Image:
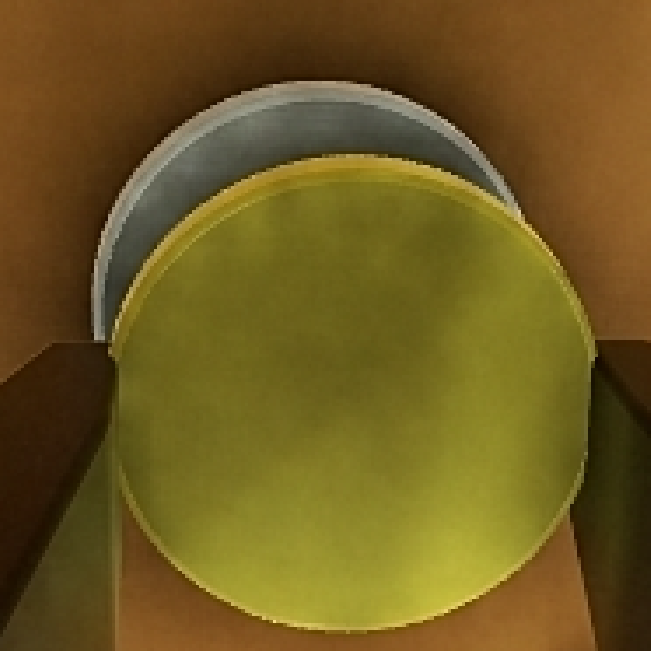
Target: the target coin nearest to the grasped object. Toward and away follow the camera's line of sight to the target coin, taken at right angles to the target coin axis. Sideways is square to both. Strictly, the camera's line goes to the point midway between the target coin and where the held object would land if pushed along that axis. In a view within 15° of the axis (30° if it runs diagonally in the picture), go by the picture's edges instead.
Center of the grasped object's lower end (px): (348, 385)
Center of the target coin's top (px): (318, 311)
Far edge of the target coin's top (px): (392, 505)
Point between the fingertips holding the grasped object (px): (331, 425)
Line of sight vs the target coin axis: 20.3 degrees
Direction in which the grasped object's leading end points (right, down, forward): [-0.02, -0.26, 0.96]
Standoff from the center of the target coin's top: 9 mm
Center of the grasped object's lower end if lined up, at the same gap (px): (336, 359)
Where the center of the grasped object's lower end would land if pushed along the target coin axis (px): (330, 336)
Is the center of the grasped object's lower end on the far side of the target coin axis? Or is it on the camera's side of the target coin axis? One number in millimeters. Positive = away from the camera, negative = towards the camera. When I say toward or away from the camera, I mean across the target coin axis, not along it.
2
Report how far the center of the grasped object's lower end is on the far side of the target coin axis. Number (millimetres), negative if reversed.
2
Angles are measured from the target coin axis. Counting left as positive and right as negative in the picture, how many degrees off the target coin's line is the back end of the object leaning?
3.7°
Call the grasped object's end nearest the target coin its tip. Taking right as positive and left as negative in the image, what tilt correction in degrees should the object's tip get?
-3.7°
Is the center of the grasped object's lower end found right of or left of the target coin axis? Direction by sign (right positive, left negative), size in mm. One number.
0
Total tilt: 3.7 degrees
